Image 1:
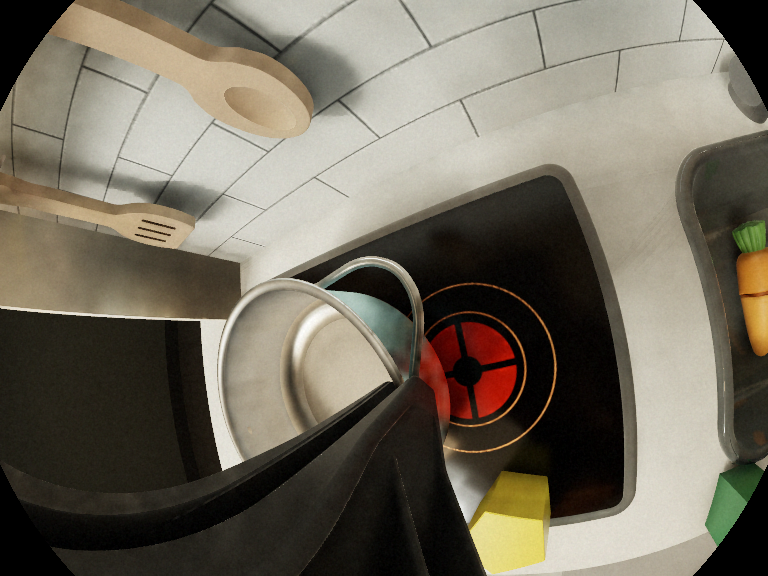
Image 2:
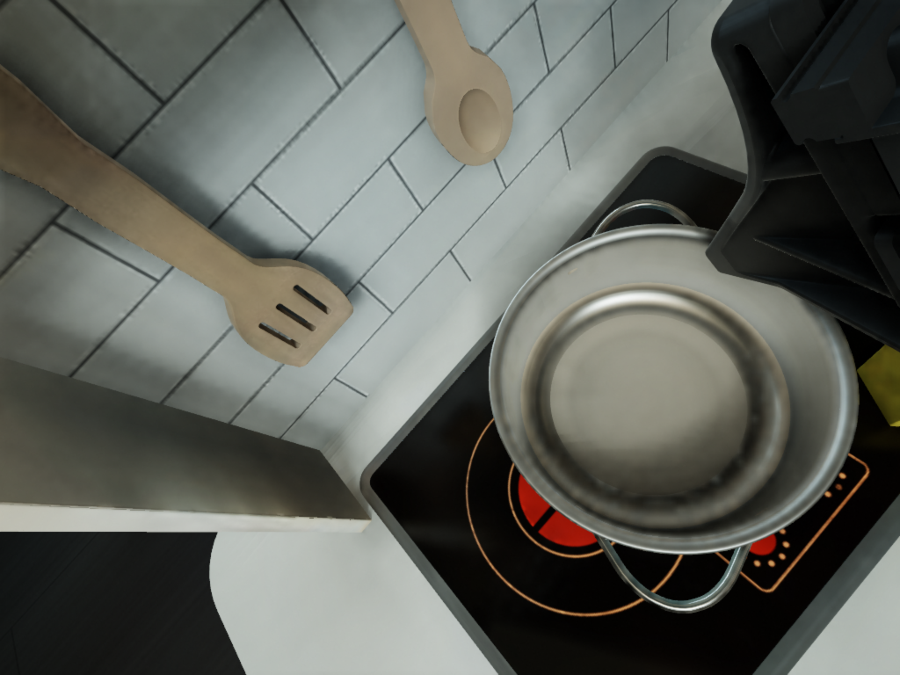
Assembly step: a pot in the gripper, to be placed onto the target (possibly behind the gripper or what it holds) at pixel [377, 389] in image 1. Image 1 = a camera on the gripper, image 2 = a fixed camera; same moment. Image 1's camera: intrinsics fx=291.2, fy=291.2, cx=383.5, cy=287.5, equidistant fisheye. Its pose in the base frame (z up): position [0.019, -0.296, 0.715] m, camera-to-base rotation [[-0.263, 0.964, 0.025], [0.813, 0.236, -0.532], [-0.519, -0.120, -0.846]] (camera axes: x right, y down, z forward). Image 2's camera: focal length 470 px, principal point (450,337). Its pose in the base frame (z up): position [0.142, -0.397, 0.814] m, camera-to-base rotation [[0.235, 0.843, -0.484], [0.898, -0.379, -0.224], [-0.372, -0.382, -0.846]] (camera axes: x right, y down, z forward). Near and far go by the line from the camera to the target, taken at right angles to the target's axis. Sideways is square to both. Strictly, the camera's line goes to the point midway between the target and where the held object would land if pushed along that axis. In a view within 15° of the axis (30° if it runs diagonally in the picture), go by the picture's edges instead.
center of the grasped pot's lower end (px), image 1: (357,392)
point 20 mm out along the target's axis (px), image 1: (357,395)
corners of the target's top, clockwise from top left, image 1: (244,298), (556,170), (622,505), (275,489)
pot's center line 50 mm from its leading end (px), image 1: (290,422)
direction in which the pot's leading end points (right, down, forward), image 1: [0.50, 0.02, 0.87]
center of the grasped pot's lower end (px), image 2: (642,399)
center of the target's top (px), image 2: (648,408)
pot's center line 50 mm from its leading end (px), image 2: (651,372)
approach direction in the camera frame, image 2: [0.37, 0.38, 0.85]
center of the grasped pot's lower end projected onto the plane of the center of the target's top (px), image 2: (643,408)
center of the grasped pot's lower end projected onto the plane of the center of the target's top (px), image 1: (374,387)
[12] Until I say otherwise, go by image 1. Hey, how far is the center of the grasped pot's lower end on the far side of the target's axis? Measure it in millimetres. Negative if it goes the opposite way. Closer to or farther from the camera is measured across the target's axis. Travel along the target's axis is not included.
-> 1.5
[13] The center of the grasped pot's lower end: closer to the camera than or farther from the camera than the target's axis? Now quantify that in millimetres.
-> farther, 1.5 mm
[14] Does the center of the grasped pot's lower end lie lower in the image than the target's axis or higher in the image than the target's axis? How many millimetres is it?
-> higher, 1.7 mm
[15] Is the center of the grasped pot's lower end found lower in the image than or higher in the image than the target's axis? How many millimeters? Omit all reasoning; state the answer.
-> higher, 1.7 mm
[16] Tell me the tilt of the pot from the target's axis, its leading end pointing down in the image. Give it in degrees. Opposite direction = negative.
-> -6
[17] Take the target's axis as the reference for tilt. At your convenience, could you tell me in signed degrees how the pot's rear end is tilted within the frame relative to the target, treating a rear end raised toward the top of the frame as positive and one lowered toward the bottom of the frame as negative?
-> -6°
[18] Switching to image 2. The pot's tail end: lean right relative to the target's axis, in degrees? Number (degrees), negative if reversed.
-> 4
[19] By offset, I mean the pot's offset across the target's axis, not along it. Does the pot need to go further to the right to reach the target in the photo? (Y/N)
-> Y
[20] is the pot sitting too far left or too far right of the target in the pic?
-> too far left
